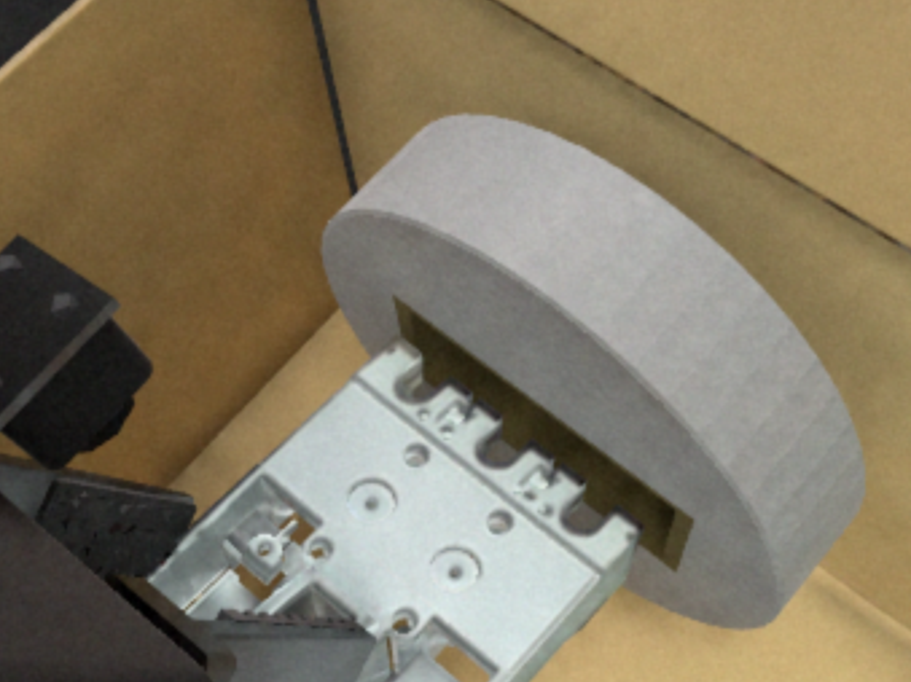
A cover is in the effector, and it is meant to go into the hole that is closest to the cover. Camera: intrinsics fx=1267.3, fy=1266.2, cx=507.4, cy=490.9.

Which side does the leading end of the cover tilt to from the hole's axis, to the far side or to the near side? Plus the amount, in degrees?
far side, 6°
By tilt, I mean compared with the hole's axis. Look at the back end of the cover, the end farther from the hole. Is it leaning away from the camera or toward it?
Toward it
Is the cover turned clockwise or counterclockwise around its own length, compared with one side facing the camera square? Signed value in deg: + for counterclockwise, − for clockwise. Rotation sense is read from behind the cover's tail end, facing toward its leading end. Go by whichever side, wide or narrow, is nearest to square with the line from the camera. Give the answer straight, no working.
16
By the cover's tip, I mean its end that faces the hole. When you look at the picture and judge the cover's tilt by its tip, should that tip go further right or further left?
The tip should go further left.
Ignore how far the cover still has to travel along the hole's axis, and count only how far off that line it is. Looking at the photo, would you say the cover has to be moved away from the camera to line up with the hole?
No
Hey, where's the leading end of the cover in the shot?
(513, 458)
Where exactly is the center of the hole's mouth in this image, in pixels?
(537, 437)
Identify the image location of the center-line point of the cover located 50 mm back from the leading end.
(371, 604)
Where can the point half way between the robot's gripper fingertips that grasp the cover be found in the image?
(251, 609)
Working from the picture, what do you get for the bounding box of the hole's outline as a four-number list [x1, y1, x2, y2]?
[408, 309, 676, 558]
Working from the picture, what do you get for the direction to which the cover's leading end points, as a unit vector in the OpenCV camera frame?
[0.65, -0.68, 0.35]
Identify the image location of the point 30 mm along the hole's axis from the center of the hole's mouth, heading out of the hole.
(454, 531)
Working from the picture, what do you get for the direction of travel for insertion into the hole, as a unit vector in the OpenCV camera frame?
[0.64, -0.72, 0.26]
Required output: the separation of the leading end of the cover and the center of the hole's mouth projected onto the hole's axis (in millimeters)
4.4 mm
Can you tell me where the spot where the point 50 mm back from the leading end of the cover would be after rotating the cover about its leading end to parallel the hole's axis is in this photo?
(375, 613)
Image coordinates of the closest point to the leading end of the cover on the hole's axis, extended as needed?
(525, 450)
